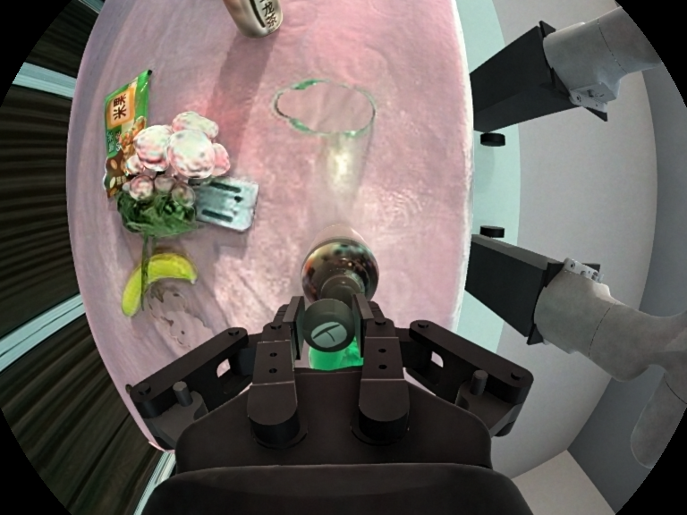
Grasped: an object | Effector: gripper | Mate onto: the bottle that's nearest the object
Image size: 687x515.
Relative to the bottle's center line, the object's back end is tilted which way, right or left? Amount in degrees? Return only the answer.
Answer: 0°
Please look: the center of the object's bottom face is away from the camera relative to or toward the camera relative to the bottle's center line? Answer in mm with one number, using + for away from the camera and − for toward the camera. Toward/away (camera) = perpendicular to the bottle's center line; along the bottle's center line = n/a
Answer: 6
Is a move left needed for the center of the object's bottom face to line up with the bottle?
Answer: No
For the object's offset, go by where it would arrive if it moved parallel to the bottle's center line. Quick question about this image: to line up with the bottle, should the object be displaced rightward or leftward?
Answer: It should be displaced rightward.
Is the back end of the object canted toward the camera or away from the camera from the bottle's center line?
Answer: Away
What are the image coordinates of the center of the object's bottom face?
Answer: (328, 318)
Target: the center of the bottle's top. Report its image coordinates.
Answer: (341, 299)
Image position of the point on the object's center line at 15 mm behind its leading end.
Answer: (329, 334)
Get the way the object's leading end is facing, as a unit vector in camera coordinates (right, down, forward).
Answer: [-0.06, -0.38, 0.92]
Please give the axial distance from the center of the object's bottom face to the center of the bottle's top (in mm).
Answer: 13 mm
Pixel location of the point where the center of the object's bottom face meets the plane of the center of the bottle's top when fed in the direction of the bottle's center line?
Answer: (328, 309)
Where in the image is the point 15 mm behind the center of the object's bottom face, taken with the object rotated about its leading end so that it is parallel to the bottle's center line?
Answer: (329, 331)
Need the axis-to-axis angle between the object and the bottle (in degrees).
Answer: 9°
